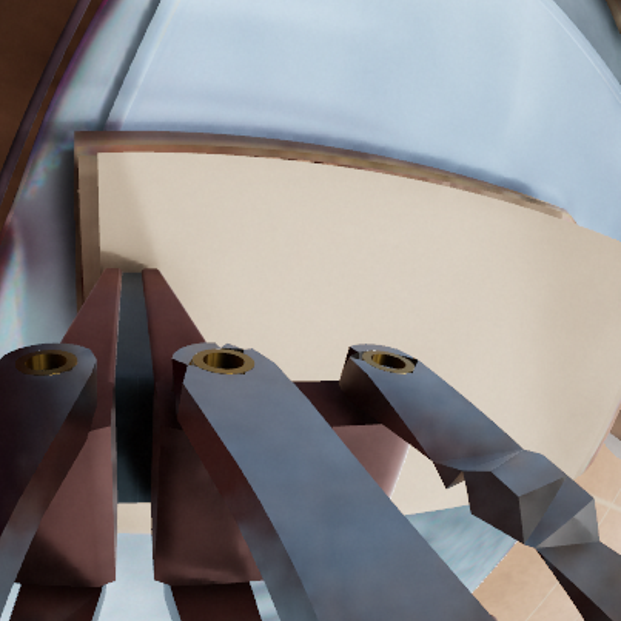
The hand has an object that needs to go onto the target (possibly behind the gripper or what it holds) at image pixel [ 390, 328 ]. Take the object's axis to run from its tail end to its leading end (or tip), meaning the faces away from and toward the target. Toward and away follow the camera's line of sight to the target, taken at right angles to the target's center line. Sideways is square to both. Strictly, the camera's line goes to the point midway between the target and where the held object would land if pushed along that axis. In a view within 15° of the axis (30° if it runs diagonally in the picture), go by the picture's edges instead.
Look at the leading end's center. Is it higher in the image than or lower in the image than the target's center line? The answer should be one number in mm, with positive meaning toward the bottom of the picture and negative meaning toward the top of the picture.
+0.4
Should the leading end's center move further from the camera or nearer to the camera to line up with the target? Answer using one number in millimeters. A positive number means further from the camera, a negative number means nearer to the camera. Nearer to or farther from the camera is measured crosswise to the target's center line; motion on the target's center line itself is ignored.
-19.3
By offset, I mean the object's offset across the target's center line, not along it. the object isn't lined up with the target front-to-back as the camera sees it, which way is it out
back, away from the camera
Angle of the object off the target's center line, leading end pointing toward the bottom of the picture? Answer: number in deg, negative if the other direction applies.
-8
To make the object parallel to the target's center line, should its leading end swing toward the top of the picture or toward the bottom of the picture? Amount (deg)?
8° down
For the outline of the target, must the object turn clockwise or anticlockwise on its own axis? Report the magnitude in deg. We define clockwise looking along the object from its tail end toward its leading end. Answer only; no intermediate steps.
1° anticlockwise
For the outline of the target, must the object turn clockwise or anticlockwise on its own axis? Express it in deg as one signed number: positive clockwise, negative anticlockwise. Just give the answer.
-1
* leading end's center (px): (481, 383)
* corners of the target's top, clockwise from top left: (86, 159), (572, 216), (529, 437), (102, 473)
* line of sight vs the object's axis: 51°
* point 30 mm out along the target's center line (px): (433, 352)
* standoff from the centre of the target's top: 39.7 mm
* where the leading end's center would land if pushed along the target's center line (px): (421, 346)
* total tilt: 8°
